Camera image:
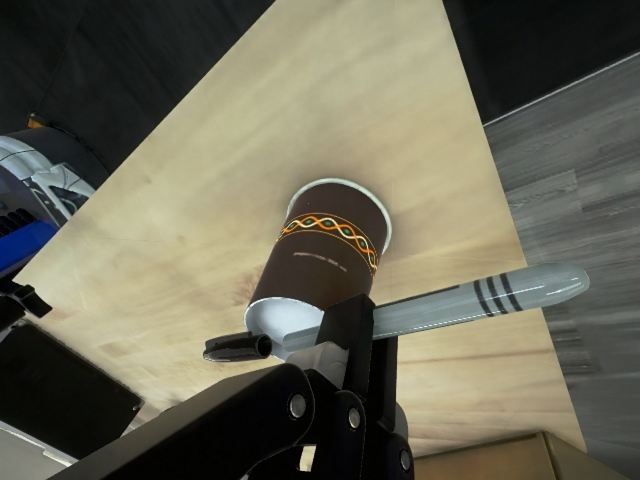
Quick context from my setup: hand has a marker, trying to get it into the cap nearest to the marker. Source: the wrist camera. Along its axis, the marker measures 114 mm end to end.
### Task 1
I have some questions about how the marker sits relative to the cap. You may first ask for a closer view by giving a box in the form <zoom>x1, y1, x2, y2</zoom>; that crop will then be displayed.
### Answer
<zoom>230, 280, 350, 400</zoom>
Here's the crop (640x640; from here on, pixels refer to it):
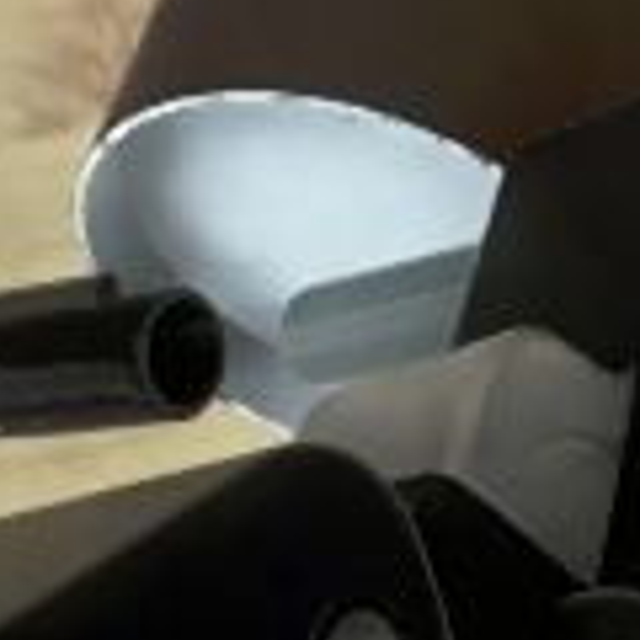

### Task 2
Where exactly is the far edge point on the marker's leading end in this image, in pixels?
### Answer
(354, 329)

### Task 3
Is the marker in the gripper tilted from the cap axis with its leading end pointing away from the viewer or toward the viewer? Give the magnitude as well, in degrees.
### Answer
away, 10°

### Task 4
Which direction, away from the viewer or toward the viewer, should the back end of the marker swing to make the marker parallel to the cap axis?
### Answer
away

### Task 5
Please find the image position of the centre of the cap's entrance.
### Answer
(184, 352)

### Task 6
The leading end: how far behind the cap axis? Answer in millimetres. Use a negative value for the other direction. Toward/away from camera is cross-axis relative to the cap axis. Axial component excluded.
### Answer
-2.3

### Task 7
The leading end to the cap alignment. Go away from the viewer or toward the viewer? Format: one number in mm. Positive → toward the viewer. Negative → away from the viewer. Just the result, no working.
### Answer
-2.3

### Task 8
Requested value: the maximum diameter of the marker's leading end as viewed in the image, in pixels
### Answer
101 px

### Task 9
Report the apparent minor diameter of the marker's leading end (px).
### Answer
73 px

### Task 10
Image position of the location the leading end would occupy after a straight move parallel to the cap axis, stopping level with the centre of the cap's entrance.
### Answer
(168, 356)

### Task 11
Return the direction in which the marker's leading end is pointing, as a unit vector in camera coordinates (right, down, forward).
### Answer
[-0.71, 0.38, 0.59]

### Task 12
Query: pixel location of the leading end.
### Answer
(318, 335)

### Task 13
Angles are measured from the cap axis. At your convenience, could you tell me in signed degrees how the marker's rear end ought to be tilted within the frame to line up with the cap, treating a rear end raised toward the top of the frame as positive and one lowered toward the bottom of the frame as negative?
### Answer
-3°

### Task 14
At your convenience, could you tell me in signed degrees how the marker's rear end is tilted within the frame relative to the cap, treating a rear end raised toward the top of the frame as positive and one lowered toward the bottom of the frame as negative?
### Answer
+3°

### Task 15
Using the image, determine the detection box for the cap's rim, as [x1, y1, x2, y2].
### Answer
[147, 299, 219, 407]

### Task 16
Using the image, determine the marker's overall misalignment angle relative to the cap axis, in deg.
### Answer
10°
